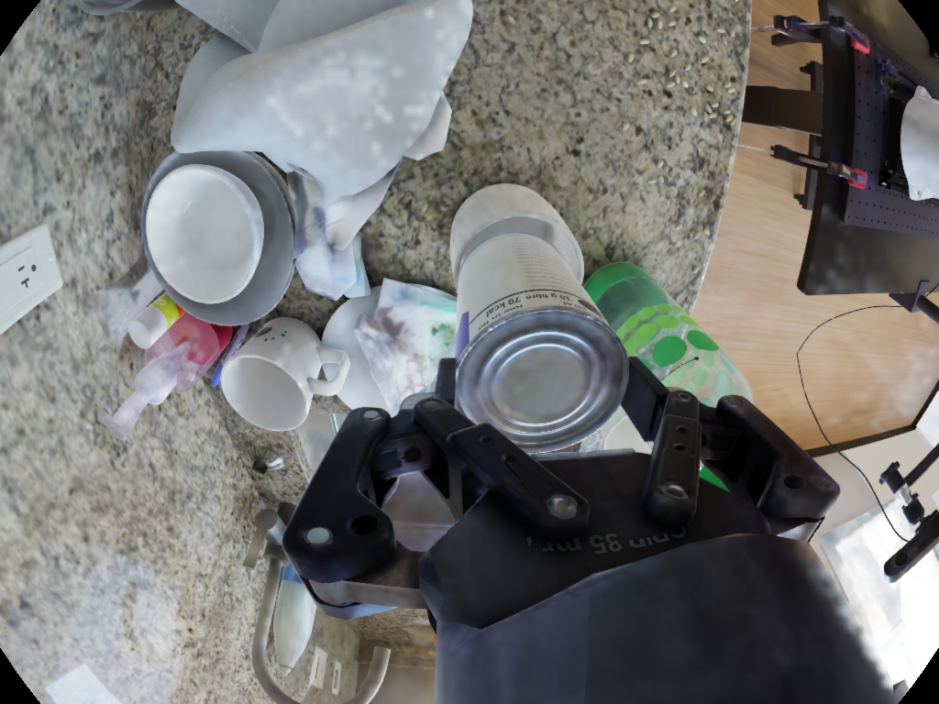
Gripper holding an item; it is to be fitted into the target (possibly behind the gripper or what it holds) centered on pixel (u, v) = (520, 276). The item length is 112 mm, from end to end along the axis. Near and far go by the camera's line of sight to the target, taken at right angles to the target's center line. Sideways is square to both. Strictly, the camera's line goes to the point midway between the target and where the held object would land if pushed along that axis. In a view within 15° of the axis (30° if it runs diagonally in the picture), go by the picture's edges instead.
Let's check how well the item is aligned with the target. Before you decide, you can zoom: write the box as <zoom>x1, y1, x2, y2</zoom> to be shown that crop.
<zoom>290, 110, 630, 450</zoom>
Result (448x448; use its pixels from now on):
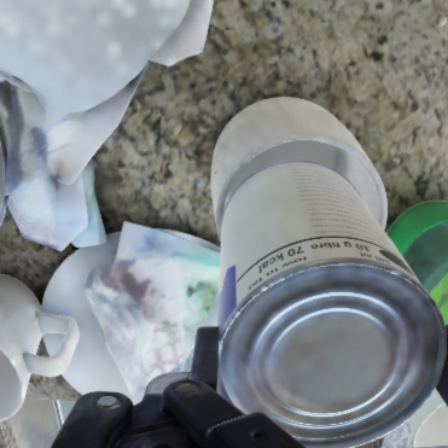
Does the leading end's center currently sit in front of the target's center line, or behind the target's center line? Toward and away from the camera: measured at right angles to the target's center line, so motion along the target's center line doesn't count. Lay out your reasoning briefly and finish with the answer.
Leading end at (295, 231), target at (303, 218)
Gap along the axis ≈ 3.9 mm
Pushed straight in, it lands at (294, 228)
Its miss has a component of 6.3 px away from the viewer
Scale that way ≈ 1.79 px/mm
Offset = 6.3 / 1.79 = 3.5 mm
Final answer: Behind
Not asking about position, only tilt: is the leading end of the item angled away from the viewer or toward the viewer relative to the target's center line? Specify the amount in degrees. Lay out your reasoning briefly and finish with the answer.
If it were straight, the item would be seen about 25° from end-on
It's seen about 23° from end-on
Its back end leans 25 - 23 = 2° toward the viewer, so its leading end points away from the viewer
Final answer: 2° away
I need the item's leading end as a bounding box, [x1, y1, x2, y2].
[220, 159, 367, 296]
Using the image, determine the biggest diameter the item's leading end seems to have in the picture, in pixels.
148
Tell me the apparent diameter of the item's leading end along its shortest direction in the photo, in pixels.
136
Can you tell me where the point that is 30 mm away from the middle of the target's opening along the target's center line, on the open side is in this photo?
(313, 244)
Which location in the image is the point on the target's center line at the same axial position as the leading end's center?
(305, 221)
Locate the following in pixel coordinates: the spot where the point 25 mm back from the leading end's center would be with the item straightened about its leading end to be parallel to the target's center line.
(302, 253)
